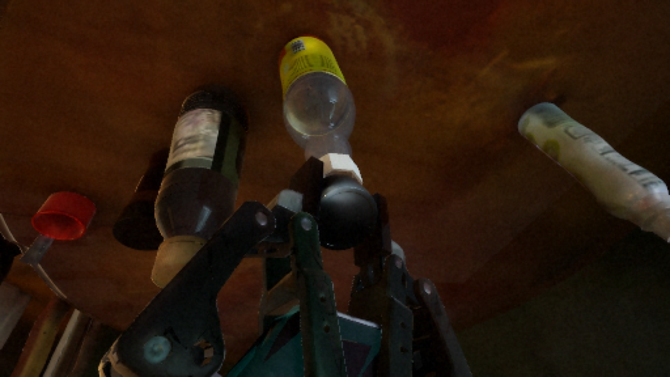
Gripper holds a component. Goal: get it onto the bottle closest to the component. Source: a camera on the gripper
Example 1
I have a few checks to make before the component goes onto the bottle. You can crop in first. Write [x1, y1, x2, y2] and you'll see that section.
[270, 130, 410, 270]
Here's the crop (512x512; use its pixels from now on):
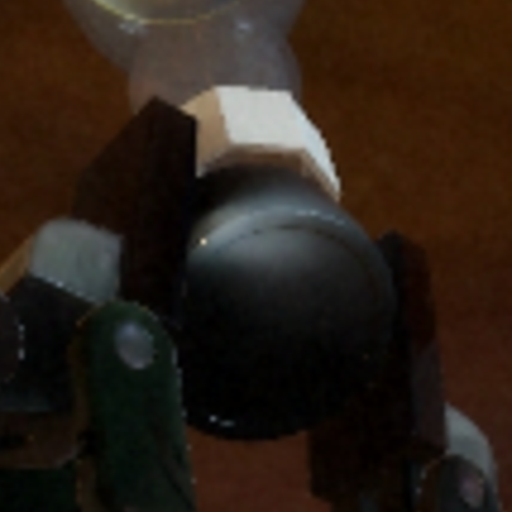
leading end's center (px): (239, 273)
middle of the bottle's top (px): (245, 215)
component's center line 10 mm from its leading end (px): (259, 305)
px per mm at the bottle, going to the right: 6.6
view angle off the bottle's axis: 44°
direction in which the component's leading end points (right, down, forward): [-0.27, -0.41, 0.87]
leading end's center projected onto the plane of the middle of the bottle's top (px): (228, 224)

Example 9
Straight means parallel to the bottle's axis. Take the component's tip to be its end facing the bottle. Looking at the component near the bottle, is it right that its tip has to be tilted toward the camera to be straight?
Yes
